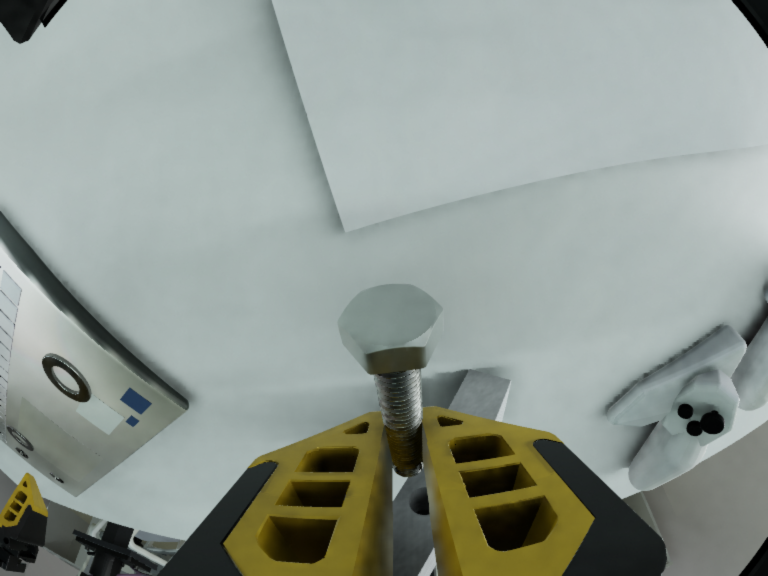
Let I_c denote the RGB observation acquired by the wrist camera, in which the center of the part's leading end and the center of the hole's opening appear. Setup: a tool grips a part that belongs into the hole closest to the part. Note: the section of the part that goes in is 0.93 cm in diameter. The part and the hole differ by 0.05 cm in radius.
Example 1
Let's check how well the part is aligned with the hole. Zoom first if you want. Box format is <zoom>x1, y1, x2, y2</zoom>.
<zoom>310, 400, 480, 570</zoom>
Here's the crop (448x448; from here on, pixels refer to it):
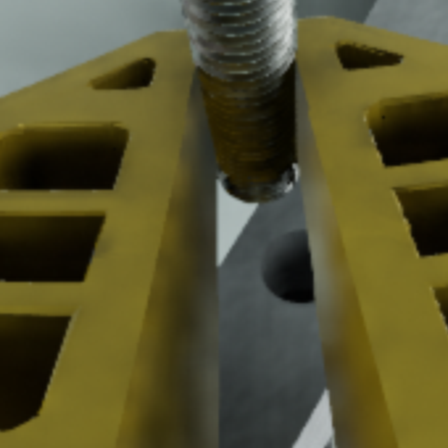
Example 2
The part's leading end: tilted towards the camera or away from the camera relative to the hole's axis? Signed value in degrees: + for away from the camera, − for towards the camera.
7
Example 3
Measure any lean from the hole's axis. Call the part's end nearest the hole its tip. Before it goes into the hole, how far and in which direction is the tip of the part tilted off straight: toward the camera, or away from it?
7° away from the camera
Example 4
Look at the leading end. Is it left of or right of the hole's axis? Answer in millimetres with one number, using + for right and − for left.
-4.6
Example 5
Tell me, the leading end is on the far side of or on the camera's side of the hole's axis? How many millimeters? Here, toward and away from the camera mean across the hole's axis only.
5.3 mm to the far side
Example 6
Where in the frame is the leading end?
(259, 170)
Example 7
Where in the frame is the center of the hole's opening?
(302, 266)
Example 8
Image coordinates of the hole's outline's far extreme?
(300, 230)
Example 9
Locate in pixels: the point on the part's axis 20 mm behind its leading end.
(249, 89)
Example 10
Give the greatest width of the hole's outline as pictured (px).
85
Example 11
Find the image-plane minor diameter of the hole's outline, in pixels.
73
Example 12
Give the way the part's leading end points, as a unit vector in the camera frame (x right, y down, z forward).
[0.10, 0.79, 0.61]
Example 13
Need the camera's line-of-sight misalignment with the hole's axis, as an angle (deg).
24
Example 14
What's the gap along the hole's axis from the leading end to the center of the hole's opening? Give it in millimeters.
15.9 mm
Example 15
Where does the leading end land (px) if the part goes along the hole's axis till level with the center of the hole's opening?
(263, 231)
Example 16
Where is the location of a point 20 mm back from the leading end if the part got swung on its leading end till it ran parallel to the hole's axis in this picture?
(251, 68)
